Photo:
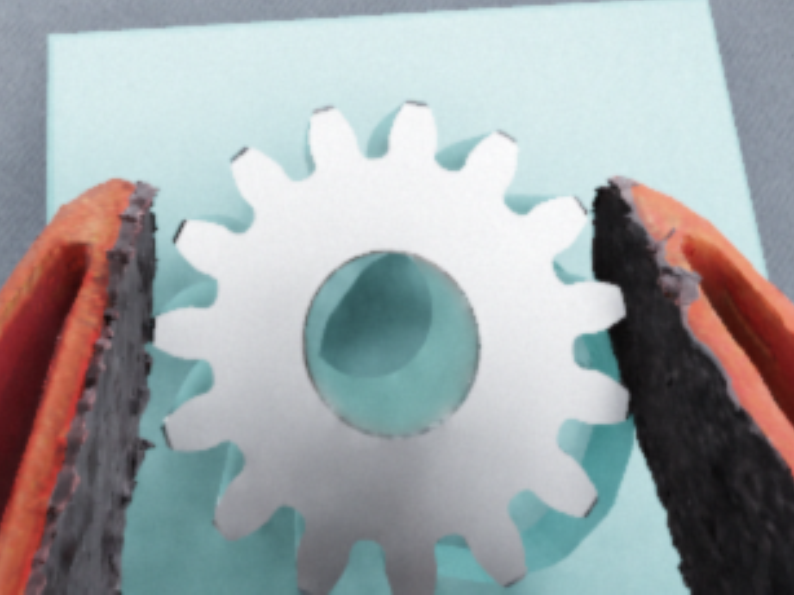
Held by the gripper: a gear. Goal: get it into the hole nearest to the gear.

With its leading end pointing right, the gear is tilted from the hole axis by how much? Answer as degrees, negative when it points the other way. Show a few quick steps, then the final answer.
Leading end at (365, 307)
20 mm back along its center line: (384, 332)
If it were straight, that would be at (388, 315)
The difference has a component of 4.9 px left
At about 10.68 px/mm, that's 4.9 / 10.68 = 0.5 mm
Its tail end leans asin(0.5 / 20) = 1° that way, so its leading end points right
Final answer: 1
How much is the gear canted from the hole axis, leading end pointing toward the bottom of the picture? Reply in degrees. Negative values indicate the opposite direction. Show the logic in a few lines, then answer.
Leading end at (365, 307)
20 mm back along its center line: (384, 332)
If it were straight, that would be at (388, 315)
The difference has a component of 17.1 px toward the bottom of the picture
At about 11.43 px/mm, that's 17.1 / 11.43 = 1.5 mm
Its tail end leans asin(1.5 / 20) = 4° that way, so its leading end points toward the top of the picture
Final answer: -4
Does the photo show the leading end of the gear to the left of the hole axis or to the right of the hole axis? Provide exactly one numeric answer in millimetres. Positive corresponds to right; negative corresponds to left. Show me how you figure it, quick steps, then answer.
Leading end at (365, 307), hole at (473, 397)
Gap along the axis ≈ 22.8 mm
Pushed straight in, it lands at (348, 300)
Its miss has a component of 120.8 px left
Scale that way ≈ 7.35 px/mm
Offset = 120.8 / 7.35 = 16.4 mm
Final answer: -16.4
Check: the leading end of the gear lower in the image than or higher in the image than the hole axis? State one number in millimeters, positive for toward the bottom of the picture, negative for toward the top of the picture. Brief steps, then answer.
Leading end at (365, 307), hole at (473, 397)
Gap along the axis ≈ 22.8 mm
Pushed straight in, it lands at (348, 300)
Its miss has a component of 96.8 px toward the top of the picture
Scale that way ≈ 7.92 px/mm
Offset = 96.8 / 7.92 = 12.2 mm
Final answer: -12.2
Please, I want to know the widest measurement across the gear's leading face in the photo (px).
391
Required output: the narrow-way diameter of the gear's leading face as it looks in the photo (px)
367
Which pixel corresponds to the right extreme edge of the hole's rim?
(634, 397)
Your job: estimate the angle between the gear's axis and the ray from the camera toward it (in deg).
8
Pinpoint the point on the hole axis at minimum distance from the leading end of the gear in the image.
(518, 424)
